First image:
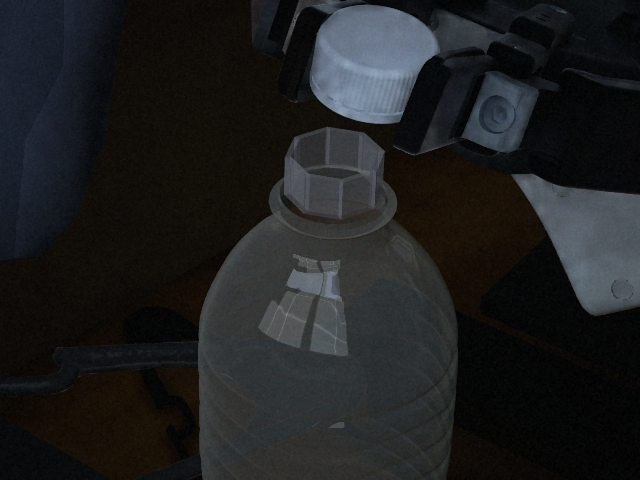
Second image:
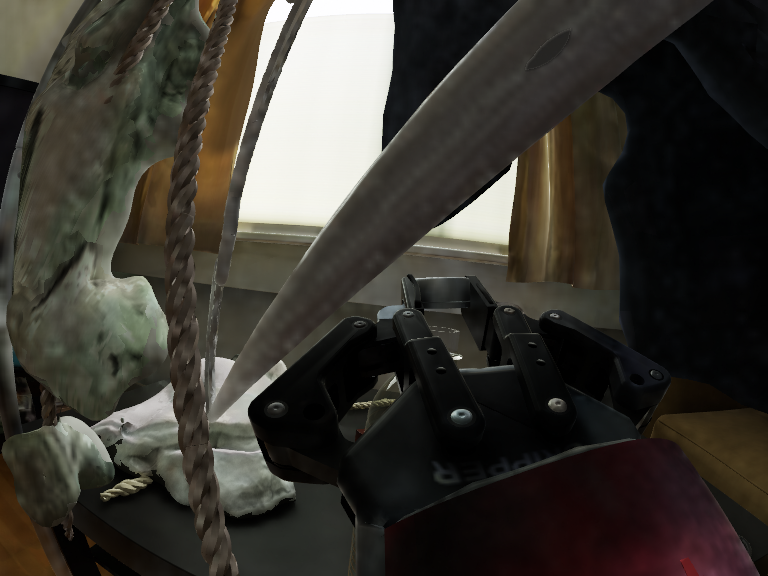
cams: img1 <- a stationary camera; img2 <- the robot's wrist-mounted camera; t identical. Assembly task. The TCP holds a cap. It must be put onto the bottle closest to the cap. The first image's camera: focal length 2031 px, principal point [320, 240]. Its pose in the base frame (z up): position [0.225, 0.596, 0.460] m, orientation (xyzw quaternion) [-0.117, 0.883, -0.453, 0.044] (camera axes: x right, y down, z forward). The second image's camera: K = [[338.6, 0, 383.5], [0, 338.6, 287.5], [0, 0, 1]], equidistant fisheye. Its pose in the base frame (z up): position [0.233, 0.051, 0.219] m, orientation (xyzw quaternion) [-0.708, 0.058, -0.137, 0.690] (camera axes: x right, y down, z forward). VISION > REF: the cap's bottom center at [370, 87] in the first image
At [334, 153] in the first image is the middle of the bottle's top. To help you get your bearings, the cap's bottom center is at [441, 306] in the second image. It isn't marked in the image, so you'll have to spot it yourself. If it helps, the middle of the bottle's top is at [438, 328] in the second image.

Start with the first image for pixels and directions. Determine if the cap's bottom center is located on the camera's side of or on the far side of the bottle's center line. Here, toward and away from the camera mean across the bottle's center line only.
Far side
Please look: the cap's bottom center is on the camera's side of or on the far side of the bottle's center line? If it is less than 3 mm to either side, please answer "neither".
Far side
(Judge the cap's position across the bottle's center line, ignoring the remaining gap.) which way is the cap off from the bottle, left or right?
right
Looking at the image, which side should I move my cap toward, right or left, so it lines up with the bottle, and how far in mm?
Left, 7 mm
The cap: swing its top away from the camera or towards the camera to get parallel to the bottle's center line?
Away
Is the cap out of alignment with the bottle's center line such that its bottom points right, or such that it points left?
Left
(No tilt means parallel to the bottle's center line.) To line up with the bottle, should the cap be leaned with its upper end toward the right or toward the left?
Its upper end should be leaned toward the left.
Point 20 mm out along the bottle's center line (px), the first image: [337, 80]
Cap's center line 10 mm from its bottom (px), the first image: [376, 51]
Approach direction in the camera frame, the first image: [-0.03, 0.81, 0.59]
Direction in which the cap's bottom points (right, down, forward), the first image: [-0.14, 0.76, 0.64]
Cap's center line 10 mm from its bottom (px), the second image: [441, 286]
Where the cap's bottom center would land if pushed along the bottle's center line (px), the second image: [438, 331]
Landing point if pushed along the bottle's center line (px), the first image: [367, 131]
